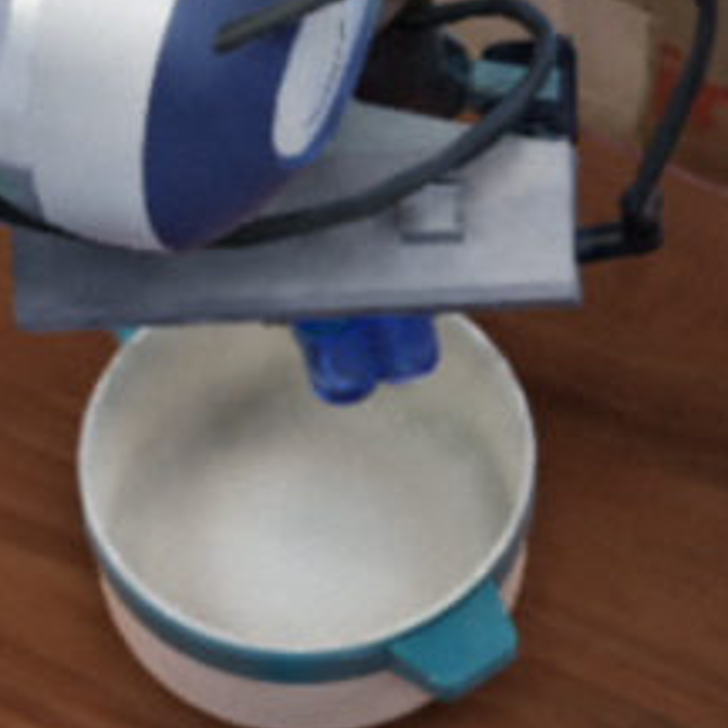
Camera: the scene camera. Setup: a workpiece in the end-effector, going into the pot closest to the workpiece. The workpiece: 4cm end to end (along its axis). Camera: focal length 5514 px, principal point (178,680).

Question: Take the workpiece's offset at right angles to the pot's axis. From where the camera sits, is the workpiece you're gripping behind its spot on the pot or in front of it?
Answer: Behind

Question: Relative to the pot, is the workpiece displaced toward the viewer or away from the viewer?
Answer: Away from the viewer

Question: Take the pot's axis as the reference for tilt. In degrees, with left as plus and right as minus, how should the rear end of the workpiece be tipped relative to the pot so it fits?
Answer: -5°

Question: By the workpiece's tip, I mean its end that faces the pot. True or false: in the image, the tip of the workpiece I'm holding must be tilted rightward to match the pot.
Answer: False

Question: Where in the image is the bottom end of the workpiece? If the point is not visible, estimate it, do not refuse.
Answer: (364,338)

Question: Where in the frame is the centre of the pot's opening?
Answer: (305,452)

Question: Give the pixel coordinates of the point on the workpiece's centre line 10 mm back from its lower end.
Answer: (360,320)

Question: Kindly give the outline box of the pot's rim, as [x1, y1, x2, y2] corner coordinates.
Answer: [88, 270, 524, 641]

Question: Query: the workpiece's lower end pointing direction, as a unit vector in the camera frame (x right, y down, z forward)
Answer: [0.15, 0.42, 0.90]

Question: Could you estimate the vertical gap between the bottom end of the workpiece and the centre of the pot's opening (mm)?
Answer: 18.6

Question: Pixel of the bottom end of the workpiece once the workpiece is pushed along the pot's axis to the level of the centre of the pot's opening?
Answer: (366,374)

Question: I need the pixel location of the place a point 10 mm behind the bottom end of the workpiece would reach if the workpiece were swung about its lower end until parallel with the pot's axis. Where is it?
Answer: (363,318)

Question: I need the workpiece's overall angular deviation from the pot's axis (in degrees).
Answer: 6
